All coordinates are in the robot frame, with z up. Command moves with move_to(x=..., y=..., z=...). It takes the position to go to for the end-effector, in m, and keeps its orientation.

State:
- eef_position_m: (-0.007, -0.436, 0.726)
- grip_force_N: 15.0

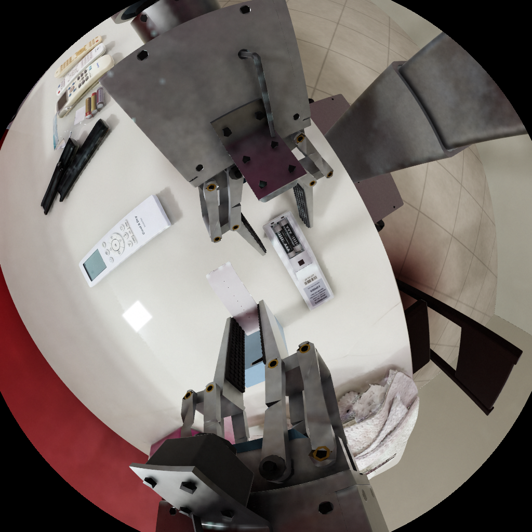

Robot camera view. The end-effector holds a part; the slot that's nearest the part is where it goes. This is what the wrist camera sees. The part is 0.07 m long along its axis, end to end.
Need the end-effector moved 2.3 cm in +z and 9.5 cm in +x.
move_to(x=0.088, y=-0.436, z=0.749)
